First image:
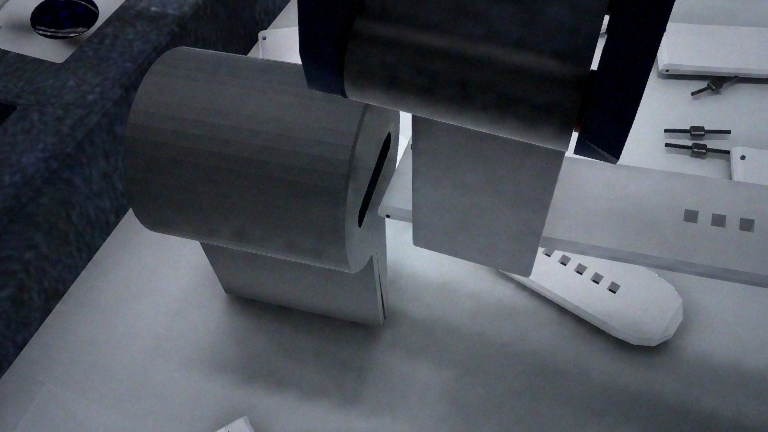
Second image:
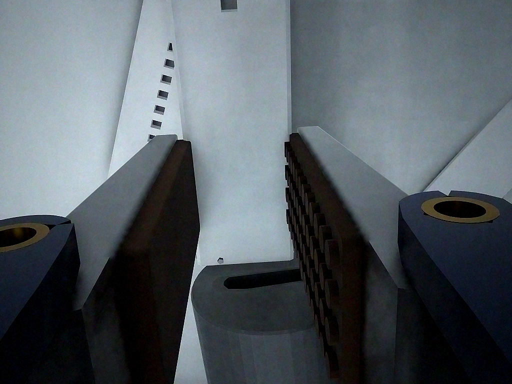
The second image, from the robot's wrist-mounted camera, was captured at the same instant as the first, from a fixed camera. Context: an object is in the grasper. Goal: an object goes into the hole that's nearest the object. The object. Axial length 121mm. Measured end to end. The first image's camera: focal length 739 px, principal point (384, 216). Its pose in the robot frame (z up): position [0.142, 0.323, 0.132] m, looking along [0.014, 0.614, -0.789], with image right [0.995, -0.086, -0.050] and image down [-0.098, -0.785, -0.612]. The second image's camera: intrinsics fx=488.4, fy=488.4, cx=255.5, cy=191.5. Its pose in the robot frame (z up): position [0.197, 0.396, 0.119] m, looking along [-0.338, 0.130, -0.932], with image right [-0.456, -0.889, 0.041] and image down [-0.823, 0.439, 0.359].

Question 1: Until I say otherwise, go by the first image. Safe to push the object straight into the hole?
No. Swing the object's tail end 6.9° away from the camera, pivoting on its leading end. Move the object 1 mm down in the image and 8 mm toward the camera. Then slide it straight in.
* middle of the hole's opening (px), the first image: (375, 176)
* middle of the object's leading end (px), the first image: (396, 172)
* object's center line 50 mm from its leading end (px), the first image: (660, 216)
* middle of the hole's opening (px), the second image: (275, 278)
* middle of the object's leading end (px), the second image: (245, 261)
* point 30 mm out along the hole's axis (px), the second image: (259, 147)
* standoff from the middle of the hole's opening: 2 mm
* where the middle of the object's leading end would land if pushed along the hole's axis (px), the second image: (247, 269)
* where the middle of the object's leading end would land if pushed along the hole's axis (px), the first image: (385, 170)
